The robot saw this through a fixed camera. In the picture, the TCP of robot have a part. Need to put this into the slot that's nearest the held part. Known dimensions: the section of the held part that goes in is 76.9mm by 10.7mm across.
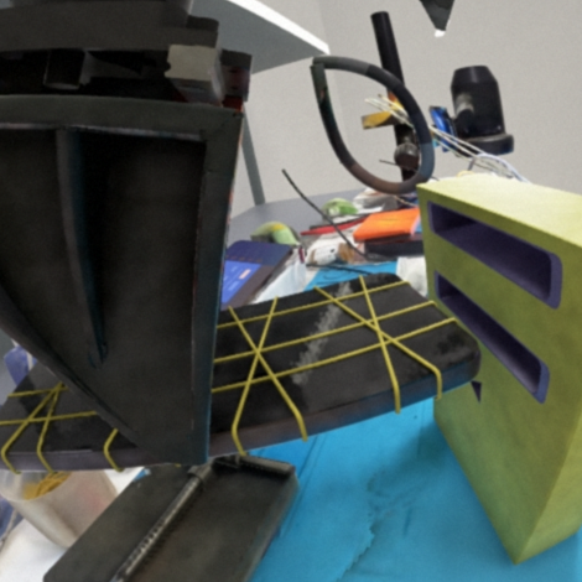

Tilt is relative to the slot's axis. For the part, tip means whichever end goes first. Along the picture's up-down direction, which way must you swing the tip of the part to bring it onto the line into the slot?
Downward

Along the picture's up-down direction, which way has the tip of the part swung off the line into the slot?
Upward

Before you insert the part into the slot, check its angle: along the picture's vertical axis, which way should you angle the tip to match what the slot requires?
Down

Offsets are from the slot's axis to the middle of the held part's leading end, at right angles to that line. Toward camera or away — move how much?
6.1 mm away from the camera.

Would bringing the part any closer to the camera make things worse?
Yes

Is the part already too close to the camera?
Yes

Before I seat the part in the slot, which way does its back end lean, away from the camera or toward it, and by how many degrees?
Toward the camera, by 5 degrees.

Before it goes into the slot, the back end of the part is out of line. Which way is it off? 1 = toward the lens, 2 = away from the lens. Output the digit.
1

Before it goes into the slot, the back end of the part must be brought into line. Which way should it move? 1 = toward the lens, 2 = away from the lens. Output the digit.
2

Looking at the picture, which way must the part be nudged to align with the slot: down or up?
Down

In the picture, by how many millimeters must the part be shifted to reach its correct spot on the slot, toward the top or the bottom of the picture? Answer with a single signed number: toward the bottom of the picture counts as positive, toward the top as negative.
+9.7 mm

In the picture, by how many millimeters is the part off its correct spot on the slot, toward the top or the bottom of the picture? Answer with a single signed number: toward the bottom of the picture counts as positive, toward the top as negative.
-9.7 mm
